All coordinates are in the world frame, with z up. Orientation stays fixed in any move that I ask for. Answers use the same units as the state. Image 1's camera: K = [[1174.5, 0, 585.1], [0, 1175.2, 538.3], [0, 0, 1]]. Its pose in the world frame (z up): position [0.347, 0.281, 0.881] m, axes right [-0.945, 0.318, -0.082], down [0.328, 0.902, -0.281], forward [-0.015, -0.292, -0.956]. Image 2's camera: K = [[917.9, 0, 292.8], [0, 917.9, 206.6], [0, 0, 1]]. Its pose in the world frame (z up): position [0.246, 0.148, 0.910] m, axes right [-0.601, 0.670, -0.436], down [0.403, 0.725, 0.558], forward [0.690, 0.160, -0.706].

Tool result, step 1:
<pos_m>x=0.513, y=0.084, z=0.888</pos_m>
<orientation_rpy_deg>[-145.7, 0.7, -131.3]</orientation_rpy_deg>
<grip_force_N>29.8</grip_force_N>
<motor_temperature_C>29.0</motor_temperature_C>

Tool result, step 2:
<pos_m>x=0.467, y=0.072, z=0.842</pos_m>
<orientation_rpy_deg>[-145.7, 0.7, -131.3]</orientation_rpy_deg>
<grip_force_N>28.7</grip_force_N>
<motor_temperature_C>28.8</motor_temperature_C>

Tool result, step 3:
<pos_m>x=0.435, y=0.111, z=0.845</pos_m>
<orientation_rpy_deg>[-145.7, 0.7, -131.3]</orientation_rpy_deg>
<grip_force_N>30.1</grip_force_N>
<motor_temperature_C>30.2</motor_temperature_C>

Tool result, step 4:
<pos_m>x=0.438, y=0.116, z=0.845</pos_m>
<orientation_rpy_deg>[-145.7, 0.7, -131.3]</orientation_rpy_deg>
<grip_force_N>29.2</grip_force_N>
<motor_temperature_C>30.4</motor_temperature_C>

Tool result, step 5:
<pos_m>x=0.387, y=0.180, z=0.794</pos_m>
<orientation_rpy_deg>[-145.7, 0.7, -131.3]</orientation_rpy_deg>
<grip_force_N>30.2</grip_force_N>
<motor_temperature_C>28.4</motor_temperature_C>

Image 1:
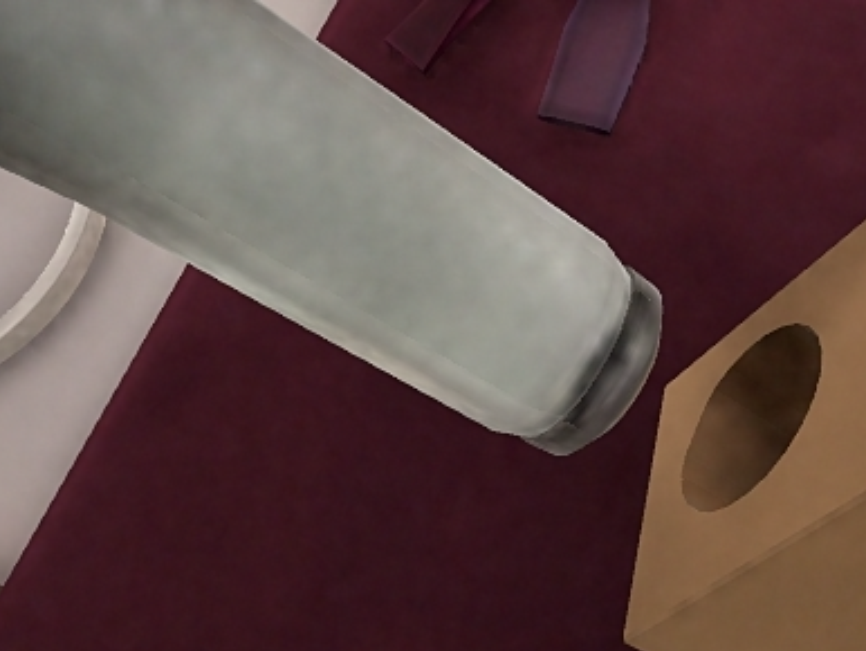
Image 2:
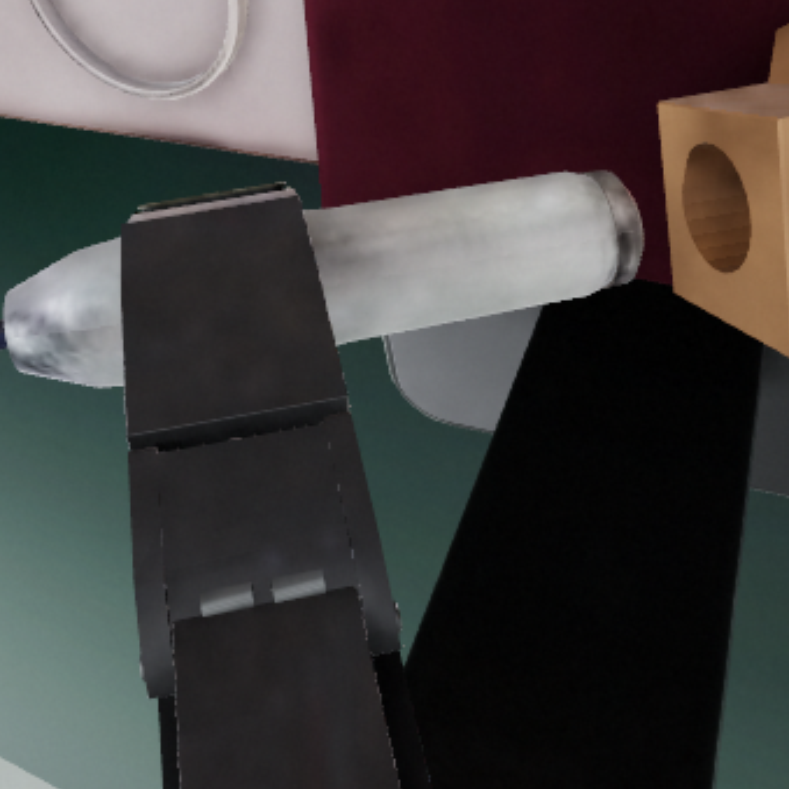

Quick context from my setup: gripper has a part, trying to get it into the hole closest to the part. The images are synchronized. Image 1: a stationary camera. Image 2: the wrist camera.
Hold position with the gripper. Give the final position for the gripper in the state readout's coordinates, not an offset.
x=0.387, y=0.180, z=0.794

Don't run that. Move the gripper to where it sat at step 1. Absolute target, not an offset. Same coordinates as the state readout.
x=0.513, y=0.084, z=0.888
